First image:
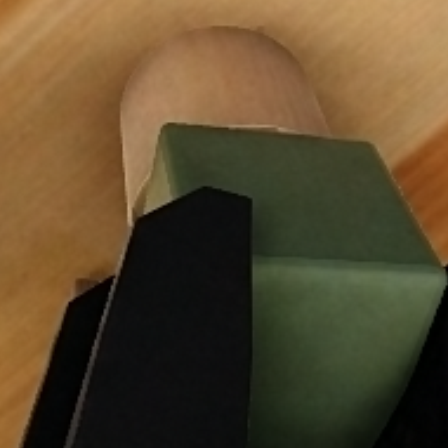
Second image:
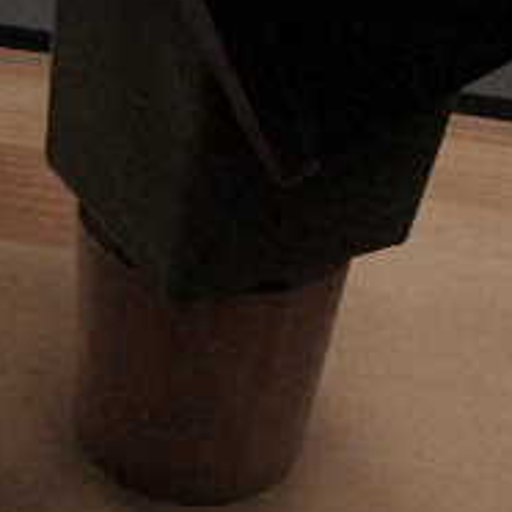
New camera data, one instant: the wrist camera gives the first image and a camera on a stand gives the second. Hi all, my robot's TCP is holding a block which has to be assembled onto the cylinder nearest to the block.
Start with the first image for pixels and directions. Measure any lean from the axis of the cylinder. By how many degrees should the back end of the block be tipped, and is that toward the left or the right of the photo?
2°, toward the left.

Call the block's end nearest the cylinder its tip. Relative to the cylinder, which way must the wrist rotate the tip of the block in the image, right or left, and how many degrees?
Right, 2 degrees

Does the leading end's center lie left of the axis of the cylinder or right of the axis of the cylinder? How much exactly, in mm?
0 mm

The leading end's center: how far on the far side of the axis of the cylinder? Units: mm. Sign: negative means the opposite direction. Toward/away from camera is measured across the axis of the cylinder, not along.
0

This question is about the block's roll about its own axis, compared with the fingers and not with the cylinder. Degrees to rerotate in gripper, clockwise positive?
+11°

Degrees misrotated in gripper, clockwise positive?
-11°
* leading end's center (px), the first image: (248, 228)
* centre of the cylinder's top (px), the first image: (245, 224)
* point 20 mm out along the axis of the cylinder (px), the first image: (271, 329)
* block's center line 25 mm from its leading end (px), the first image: (289, 363)
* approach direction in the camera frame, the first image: [-0.21, -0.54, 0.81]
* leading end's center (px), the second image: (223, 200)
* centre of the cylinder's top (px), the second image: (217, 210)
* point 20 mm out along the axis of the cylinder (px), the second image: (247, 19)
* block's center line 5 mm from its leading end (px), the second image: (231, 157)
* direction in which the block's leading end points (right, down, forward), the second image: [-0.15, 0.82, 0.55]
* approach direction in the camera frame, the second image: [-0.13, 0.83, 0.54]
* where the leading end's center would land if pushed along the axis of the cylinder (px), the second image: (221, 210)
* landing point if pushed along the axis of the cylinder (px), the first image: (247, 222)
